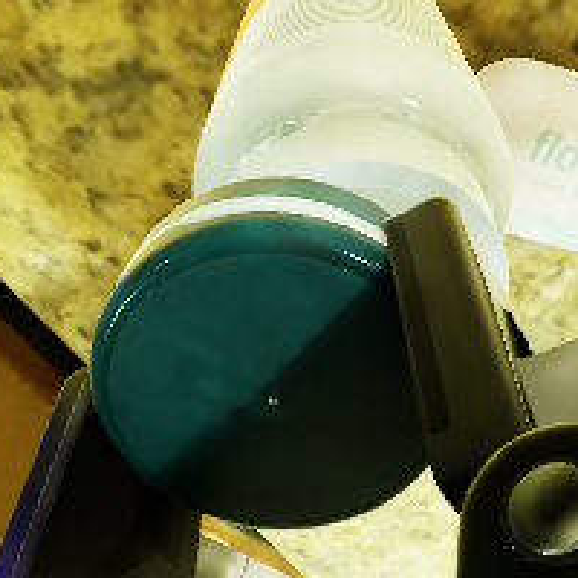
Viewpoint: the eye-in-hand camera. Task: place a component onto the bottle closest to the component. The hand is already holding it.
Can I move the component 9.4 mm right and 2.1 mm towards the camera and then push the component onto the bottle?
Not yet. Swing the component's back end 7.5° away from the camera, pivoting on its leading end. Then make that move, and slide it straight on.
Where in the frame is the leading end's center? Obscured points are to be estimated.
x=284, y=327
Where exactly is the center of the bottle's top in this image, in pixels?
x=359, y=295
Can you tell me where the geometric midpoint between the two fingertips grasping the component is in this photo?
x=287, y=336
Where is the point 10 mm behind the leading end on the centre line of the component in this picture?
x=277, y=375
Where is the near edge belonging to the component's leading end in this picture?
x=283, y=175
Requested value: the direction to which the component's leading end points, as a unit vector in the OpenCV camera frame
[0.03, -0.42, 0.91]
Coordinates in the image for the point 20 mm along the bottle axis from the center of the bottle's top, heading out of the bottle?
x=366, y=412
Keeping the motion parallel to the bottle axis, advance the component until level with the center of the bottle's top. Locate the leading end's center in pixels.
x=286, y=307
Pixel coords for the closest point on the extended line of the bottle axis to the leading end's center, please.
x=360, y=314
